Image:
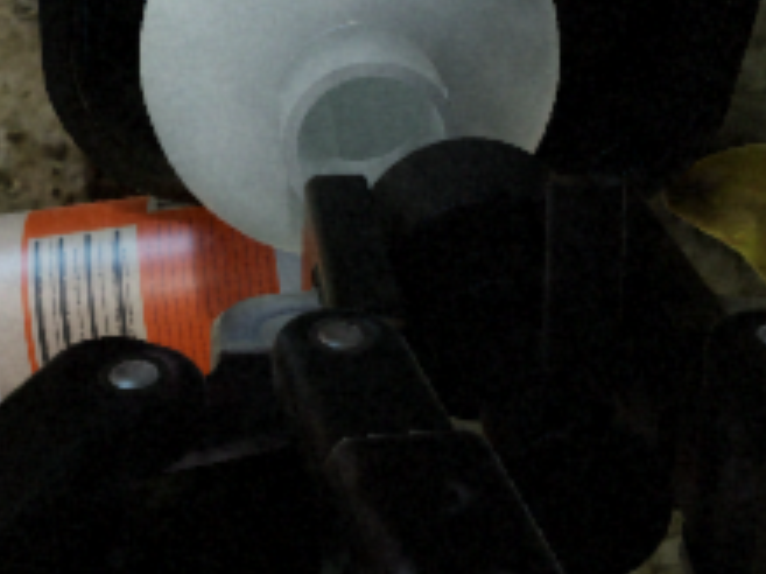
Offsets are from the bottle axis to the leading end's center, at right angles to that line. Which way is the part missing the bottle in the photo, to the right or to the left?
It's missing it to the right.

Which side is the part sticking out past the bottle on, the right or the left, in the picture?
right

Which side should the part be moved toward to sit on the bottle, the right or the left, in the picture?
left

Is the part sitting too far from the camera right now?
Yes
